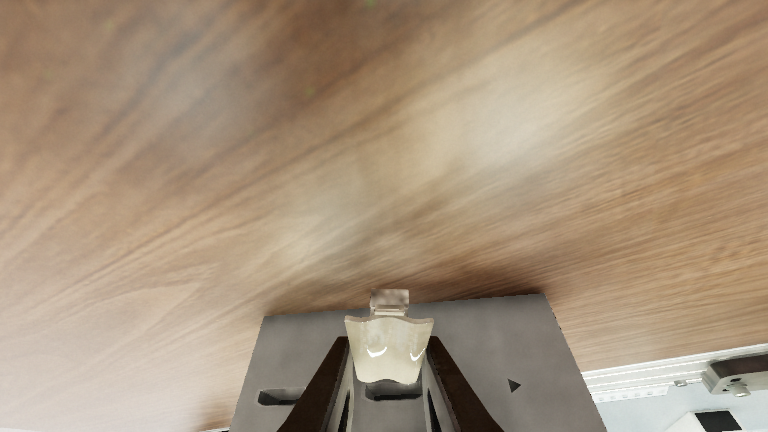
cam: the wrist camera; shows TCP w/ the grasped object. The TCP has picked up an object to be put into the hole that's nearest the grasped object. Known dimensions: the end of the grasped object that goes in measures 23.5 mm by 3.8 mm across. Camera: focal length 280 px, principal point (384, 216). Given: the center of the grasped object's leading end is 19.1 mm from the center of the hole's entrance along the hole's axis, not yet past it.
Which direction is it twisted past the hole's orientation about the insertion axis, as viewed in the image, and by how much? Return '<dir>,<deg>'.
clockwise,2
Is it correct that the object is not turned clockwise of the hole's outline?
No
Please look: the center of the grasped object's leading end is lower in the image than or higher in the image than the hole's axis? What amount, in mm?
0.0 mm
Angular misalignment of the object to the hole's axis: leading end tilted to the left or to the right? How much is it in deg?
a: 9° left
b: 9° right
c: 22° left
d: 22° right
a
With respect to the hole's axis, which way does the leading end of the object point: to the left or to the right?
left
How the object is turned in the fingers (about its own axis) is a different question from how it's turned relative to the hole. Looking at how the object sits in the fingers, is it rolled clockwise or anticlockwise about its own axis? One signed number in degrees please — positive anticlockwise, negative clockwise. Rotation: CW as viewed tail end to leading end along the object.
-2
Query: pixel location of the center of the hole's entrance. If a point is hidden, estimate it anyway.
(393, 391)
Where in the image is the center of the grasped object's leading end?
(386, 379)
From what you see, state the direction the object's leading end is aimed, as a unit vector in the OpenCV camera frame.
[0.00, 0.71, 0.71]
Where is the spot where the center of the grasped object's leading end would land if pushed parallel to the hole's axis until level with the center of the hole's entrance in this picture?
(393, 391)
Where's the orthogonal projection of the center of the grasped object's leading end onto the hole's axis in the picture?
(387, 379)
